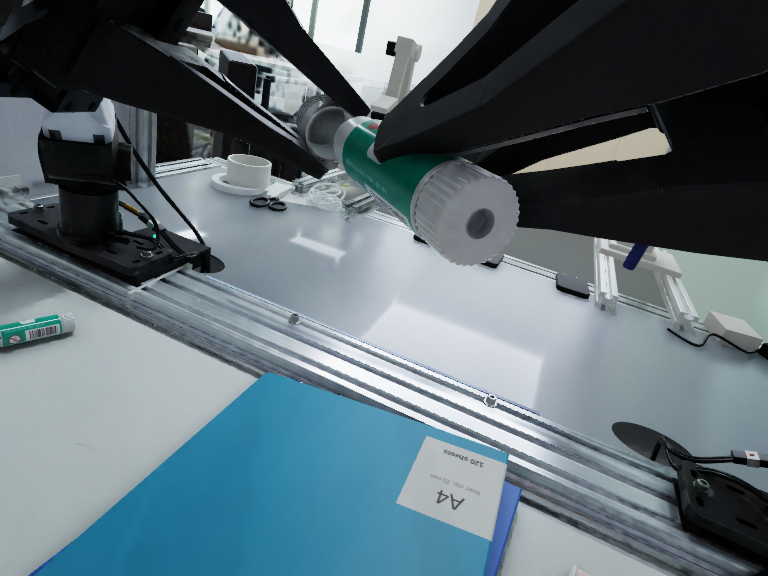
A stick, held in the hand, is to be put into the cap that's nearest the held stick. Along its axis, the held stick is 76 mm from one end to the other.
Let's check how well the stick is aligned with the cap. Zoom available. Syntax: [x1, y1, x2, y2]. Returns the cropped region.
[240, 50, 430, 240]
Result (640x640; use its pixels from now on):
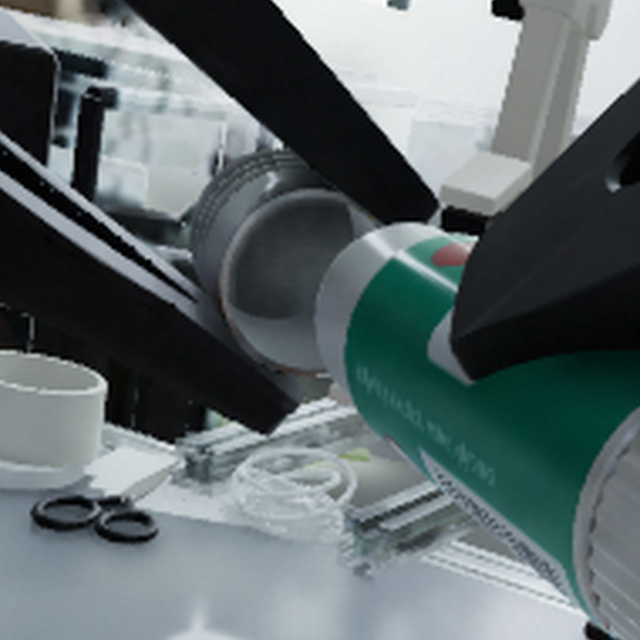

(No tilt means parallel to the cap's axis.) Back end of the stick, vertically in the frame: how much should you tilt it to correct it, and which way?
3°, down

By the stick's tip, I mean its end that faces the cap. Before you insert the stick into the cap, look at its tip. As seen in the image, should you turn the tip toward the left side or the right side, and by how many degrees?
The right side, 4 degrees

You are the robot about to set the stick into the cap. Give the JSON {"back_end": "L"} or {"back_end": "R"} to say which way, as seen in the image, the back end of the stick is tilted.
{"back_end": "R"}

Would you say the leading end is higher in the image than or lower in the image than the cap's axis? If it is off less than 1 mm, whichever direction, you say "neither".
Higher
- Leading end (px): (391, 311)
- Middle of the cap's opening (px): (312, 285)
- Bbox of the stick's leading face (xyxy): [311, 225, 468, 393]
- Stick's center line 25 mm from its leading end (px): (488, 375)
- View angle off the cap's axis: 19°
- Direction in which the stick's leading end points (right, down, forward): [-0.37, -0.45, 0.81]
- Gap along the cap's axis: 19 mm
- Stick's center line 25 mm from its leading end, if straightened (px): (467, 395)
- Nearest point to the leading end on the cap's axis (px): (354, 337)
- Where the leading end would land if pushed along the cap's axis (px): (346, 261)
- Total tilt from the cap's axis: 6°
